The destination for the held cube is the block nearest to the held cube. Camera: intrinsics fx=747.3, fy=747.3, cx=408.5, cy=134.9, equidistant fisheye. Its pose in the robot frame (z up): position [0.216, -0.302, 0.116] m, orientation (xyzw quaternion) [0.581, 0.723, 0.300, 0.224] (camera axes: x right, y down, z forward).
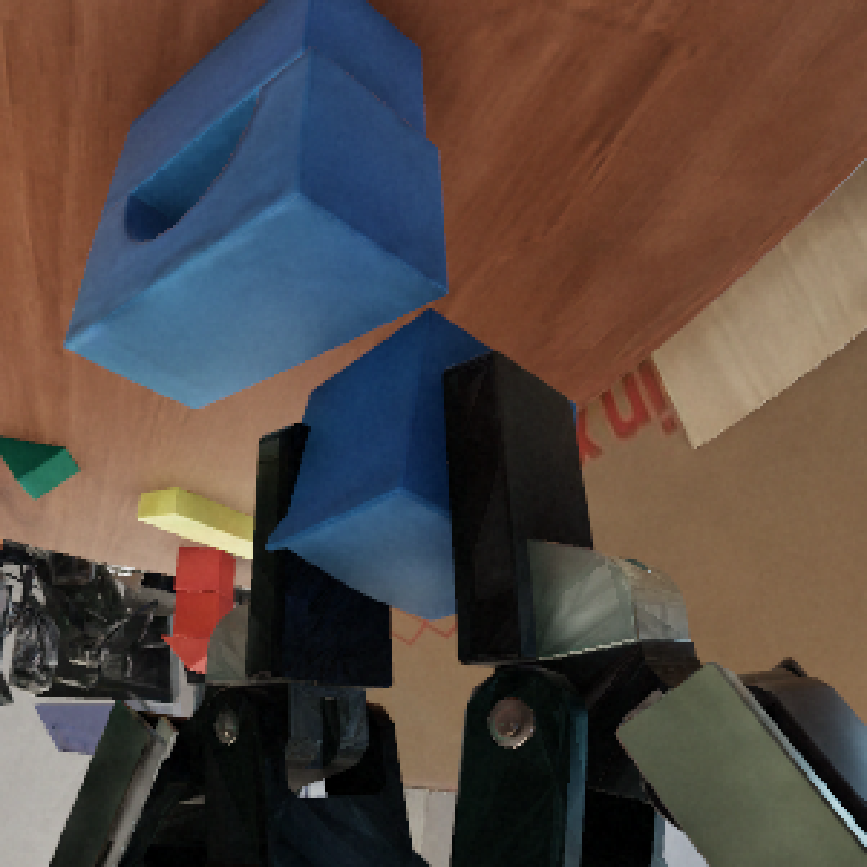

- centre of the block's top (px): (233, 329)
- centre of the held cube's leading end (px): (441, 399)
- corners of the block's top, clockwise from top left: (60, 348), (297, 192), (452, 295), (196, 412)
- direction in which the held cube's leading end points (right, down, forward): [0.13, -0.53, 0.84]
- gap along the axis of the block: 0.76 cm
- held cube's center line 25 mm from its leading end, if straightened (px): (449, 556)
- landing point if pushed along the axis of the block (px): (439, 356)
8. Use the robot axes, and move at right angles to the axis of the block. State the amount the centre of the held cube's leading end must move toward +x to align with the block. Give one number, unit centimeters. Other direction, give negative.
-0.15
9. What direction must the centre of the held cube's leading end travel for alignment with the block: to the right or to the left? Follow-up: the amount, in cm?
left, 3.18 cm
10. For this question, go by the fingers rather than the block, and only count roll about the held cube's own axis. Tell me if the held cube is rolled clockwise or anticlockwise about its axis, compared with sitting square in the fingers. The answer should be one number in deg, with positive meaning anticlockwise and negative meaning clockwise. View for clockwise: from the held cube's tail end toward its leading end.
12
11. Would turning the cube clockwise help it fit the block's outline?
Yes.
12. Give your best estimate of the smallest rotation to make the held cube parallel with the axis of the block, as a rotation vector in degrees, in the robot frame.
[-11, 9, 0]
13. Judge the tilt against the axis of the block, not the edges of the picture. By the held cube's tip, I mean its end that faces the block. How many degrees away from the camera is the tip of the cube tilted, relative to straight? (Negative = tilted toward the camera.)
11°
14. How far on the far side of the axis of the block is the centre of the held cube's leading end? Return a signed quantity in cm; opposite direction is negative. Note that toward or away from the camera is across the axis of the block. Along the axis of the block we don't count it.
0.57
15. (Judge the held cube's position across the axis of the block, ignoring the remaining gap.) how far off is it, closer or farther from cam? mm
farther, 5.7 mm
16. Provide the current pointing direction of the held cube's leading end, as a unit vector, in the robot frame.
[0.16, 0.19, -0.97]
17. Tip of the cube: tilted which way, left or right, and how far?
10° to the right
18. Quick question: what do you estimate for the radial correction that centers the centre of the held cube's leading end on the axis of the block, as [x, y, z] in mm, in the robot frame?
[-1.5, -32.3, 0.0]
